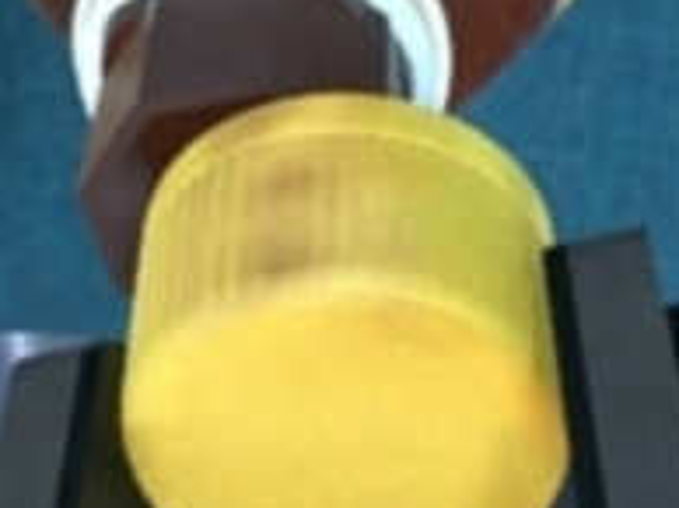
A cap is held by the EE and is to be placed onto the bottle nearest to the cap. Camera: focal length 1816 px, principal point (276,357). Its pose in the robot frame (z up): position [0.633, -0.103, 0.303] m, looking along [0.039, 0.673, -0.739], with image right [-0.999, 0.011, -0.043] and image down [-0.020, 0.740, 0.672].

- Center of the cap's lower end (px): (343,266)
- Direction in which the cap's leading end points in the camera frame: [0.04, -0.68, 0.74]
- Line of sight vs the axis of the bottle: 38 degrees
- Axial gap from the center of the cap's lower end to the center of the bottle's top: 3 mm
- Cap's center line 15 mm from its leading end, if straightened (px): (340,413)
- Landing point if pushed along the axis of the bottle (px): (344,238)

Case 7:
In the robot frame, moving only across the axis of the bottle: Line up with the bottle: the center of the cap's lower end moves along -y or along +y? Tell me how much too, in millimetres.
-y, 2 mm

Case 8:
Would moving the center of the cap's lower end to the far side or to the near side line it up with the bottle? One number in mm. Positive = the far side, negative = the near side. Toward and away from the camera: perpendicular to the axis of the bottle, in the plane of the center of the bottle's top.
-2

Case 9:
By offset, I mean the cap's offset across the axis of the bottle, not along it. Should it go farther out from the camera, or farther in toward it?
Farther in toward the camera, 2 mm.

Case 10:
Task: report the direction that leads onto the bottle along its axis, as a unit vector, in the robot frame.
[0.00, 0.00, -1.00]

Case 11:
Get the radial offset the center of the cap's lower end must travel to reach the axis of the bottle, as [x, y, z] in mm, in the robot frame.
[7.1, -1.9, 0.0]

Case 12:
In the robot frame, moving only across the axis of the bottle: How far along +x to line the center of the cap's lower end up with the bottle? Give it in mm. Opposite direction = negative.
7

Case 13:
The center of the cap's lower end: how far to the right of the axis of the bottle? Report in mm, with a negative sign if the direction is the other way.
7

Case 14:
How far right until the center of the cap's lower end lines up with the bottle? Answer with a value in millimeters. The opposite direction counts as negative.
-7
